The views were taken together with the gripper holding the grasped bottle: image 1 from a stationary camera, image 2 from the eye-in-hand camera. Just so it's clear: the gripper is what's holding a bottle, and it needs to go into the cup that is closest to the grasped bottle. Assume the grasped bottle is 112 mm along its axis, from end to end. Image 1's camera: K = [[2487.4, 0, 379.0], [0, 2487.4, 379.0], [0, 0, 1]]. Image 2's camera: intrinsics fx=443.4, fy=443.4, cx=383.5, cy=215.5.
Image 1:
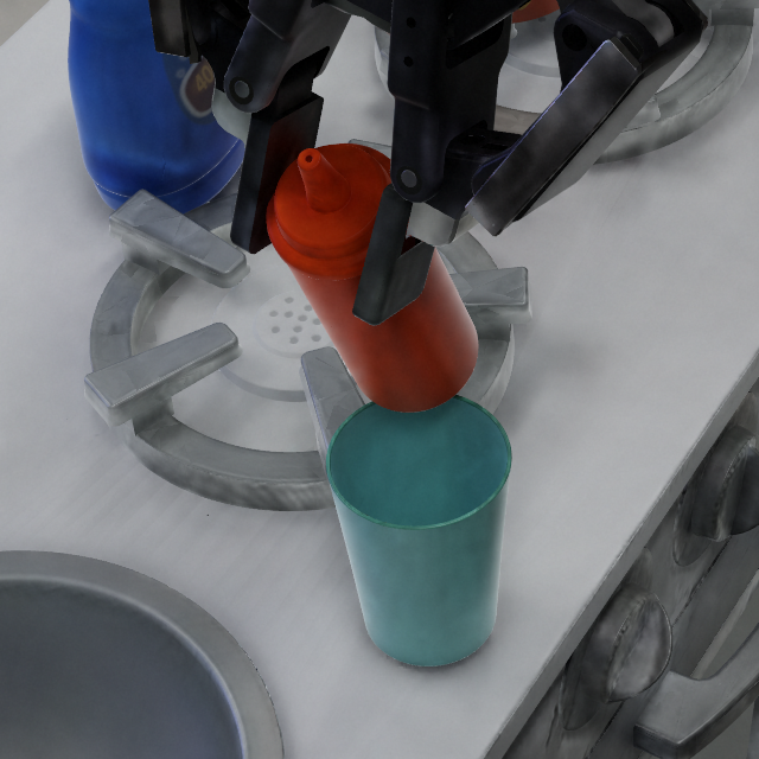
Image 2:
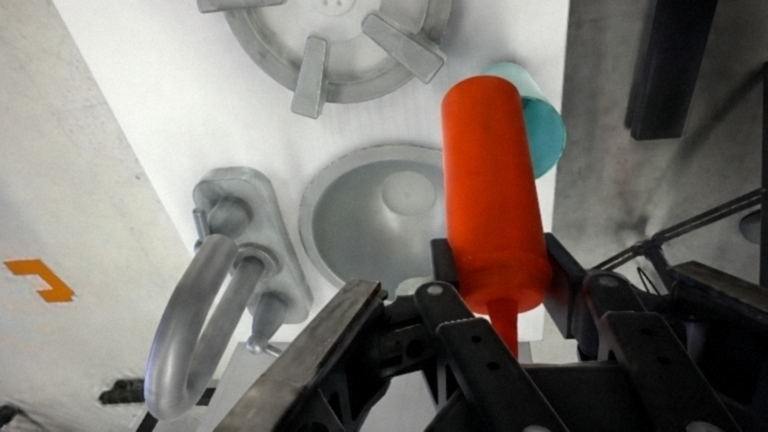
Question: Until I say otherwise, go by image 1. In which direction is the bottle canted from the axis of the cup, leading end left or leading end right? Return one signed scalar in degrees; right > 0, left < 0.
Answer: 11
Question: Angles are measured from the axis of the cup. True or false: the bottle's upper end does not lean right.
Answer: true
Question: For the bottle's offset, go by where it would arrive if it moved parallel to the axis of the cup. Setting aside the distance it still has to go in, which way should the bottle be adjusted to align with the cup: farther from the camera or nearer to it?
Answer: Nearer
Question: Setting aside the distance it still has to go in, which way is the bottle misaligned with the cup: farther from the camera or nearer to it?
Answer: Farther
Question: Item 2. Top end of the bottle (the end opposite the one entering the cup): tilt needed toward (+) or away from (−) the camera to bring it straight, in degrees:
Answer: -19°
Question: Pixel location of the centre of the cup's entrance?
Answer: [418, 457]
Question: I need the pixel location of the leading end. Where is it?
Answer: [415, 353]
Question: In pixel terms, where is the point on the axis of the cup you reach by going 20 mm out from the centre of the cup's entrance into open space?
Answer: [414, 405]
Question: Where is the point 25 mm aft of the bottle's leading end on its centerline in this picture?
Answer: [394, 314]
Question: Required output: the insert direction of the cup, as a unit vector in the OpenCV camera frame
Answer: [0.06, 0.68, 0.73]
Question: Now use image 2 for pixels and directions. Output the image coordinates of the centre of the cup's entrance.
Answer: [513, 144]
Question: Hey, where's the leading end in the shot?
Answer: [479, 105]
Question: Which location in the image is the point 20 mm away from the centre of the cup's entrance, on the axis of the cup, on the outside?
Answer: [518, 164]
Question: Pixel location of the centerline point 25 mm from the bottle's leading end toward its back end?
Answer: [484, 147]
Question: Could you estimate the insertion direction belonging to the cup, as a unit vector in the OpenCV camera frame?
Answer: [0.12, -0.59, 0.80]
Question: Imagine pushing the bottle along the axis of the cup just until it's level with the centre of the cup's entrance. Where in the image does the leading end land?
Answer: [478, 98]
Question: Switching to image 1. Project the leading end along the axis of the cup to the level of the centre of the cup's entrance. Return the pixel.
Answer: [416, 375]
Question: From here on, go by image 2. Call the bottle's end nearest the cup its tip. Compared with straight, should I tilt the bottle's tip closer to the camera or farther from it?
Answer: Farther from the camera.
